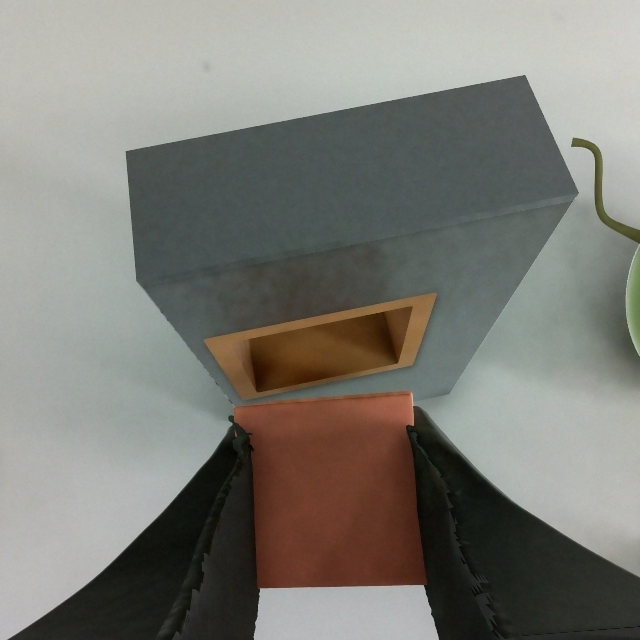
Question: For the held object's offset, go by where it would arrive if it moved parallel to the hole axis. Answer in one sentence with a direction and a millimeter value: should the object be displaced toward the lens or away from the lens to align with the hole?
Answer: It should be displaced 2.6 mm toward the lens.
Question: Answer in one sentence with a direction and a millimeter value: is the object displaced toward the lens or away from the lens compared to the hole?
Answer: It is displaced 2.6 mm away from the lens.
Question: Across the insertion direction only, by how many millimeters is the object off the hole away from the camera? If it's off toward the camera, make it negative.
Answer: +2.6 mm
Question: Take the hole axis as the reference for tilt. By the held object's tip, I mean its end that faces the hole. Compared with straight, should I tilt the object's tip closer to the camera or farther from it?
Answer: Farther from the camera.
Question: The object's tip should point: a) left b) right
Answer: a
